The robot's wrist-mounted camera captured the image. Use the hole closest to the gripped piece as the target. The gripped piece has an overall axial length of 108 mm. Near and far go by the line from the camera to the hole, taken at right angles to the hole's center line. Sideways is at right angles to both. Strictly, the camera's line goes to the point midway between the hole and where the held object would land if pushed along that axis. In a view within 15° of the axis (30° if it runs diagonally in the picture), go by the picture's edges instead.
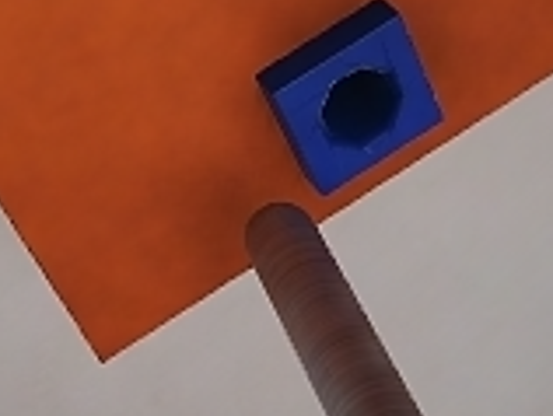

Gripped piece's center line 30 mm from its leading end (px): [364, 398]
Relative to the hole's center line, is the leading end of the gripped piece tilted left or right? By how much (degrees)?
Right, 7°
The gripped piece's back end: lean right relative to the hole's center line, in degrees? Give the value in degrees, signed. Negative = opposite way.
-7
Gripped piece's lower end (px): [269, 217]
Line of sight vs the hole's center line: 42°
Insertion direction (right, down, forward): [-0.37, -0.43, 0.83]
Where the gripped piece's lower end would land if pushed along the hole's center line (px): [248, 191]
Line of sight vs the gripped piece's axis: 40°
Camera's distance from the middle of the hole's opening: 20.2 cm
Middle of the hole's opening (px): [361, 108]
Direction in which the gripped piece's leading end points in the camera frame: [-0.24, -0.47, 0.85]
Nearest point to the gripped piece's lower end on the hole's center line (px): [385, 132]
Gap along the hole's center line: 5.5 mm
